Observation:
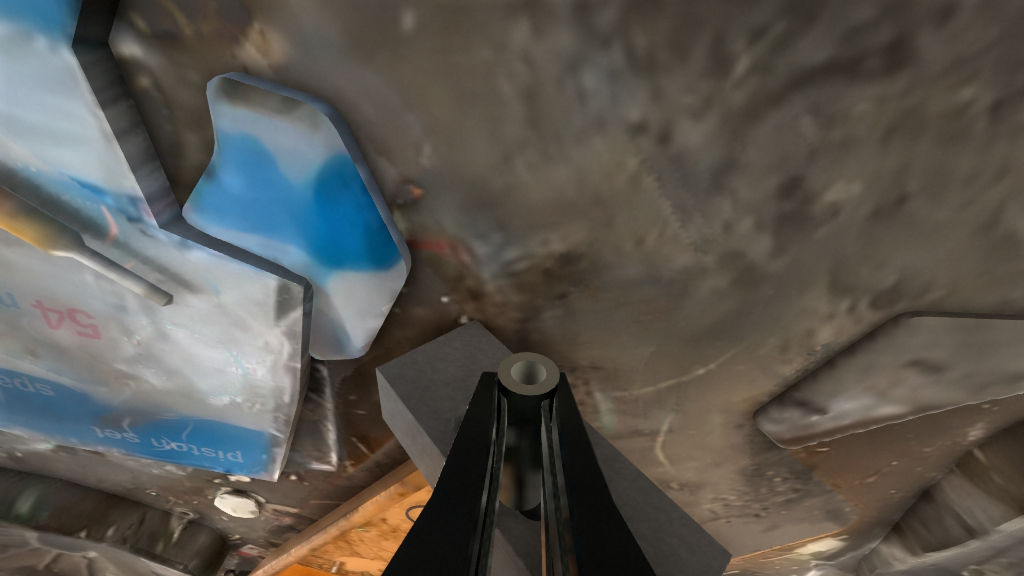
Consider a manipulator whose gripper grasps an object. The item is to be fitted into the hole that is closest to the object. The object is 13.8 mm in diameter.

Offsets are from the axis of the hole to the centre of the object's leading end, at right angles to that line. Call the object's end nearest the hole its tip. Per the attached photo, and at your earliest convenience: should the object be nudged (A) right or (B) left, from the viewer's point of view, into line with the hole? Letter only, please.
A
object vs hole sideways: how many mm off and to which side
5.2 mm, left
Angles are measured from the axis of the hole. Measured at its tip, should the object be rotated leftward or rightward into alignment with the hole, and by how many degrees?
Leftward, 7°
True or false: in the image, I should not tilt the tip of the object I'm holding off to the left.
False
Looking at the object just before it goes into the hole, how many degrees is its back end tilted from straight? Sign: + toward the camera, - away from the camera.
-6°
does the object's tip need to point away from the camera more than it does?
yes
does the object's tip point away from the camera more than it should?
no
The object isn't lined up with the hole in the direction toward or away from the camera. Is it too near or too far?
Too near
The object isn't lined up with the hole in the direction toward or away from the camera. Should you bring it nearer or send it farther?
Farther
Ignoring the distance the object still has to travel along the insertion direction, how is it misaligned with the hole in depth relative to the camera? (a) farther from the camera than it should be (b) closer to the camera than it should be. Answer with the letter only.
b
